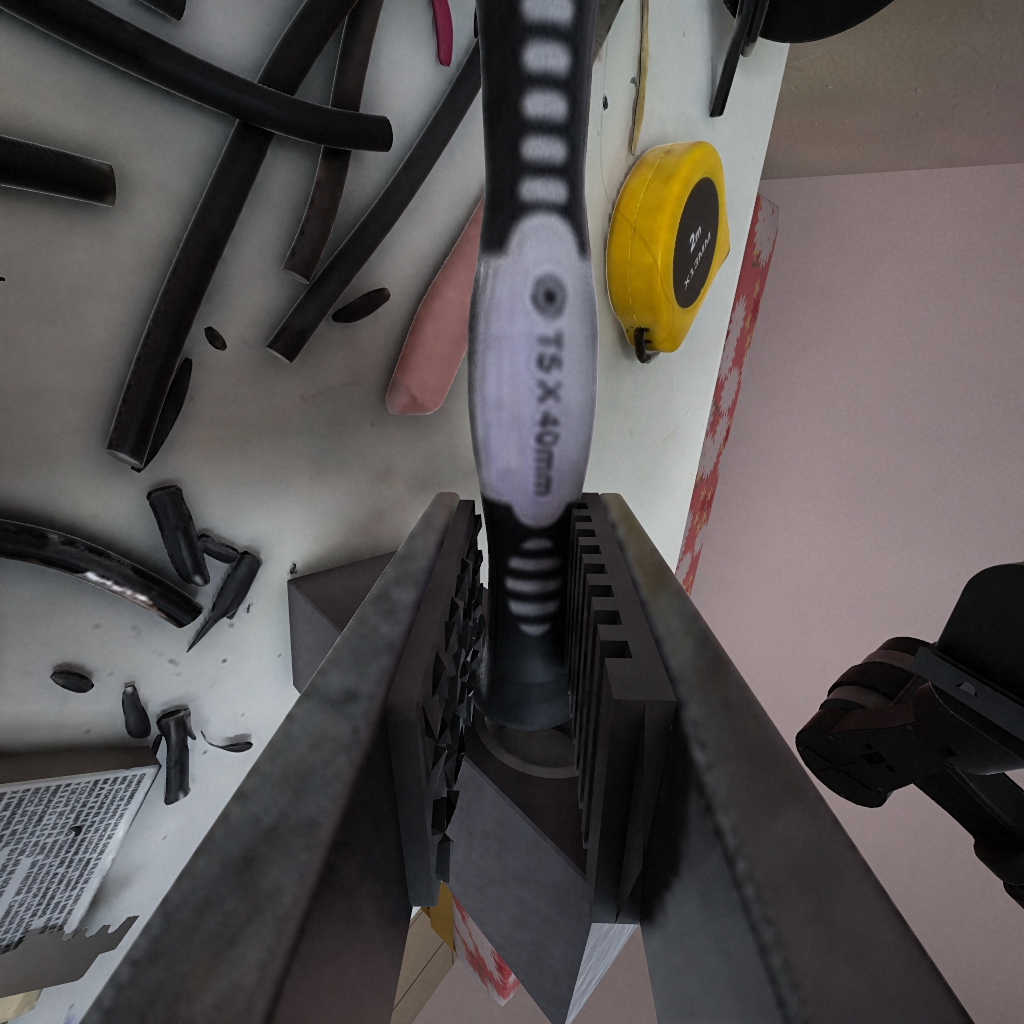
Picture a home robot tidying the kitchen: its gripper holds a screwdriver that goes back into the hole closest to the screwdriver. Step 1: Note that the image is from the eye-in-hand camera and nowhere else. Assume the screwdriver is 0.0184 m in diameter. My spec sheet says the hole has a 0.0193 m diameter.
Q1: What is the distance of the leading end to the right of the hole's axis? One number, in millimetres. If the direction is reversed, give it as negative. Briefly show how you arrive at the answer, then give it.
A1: Leading end at (528, 693), hole at (543, 717)
Gap along the axis ≈ 4.7 mm
Pushed straight in, it lands at (524, 716)
Its miss has a component of 19.4 px to the left
Scale that way ≈ 6.23 px/mm
Offset = 19.4 / 6.23 = 3.1 mm
=> -3.1
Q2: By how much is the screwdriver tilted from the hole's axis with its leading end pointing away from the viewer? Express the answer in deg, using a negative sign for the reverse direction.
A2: 1
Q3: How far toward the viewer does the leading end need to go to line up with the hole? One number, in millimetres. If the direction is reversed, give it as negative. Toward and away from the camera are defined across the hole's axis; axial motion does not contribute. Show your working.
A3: Leading end at (528, 693), hole at (543, 717)
Gap along the axis ≈ 4.7 mm
Pushed straight in, it lands at (524, 716)
Its miss has a component of 3.3 px toward the viewer
Scale that way ≈ 4.54 px/mm
Offset = 3.3 / 4.54 = 0.7 mm
=> -0.7
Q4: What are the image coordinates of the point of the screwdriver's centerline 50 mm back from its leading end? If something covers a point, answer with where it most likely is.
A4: (533, 362)
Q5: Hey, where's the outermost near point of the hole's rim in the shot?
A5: (537, 766)
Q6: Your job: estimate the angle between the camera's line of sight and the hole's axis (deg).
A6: 47°
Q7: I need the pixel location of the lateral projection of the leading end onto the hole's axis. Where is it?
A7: (547, 694)
